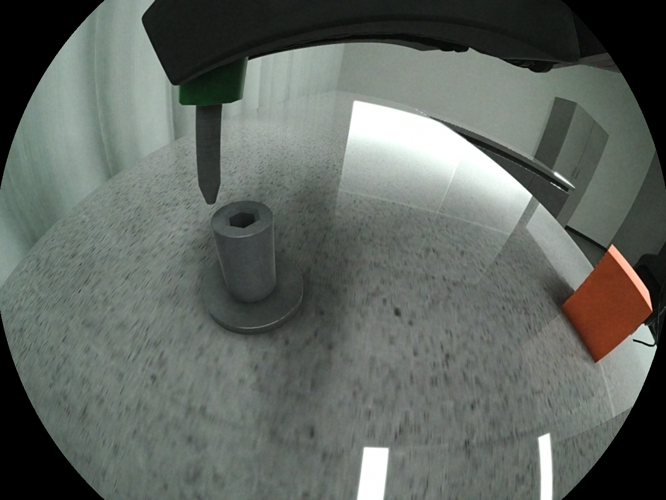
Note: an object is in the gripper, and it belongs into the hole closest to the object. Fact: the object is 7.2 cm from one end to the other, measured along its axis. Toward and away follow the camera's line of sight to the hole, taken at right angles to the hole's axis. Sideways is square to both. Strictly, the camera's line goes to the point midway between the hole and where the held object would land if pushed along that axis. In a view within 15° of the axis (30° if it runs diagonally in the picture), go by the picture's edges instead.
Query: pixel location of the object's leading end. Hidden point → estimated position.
(211, 202)
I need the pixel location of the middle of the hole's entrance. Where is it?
(241, 216)
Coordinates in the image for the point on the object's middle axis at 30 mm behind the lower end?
(208, 107)
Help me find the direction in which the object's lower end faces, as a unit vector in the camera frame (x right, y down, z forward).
[-0.23, 0.70, 0.67]
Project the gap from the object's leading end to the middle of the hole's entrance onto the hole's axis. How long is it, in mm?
7.5 mm
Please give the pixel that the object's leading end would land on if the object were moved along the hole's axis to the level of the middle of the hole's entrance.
(214, 221)
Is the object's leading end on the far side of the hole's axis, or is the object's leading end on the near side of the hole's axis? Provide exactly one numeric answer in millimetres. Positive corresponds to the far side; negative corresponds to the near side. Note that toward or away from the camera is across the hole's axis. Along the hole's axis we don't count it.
-0.3
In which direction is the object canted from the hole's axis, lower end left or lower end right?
Left
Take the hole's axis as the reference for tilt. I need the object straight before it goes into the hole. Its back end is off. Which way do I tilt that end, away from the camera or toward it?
Away from the camera.
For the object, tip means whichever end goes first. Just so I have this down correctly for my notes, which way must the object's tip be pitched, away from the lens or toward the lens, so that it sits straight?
Toward
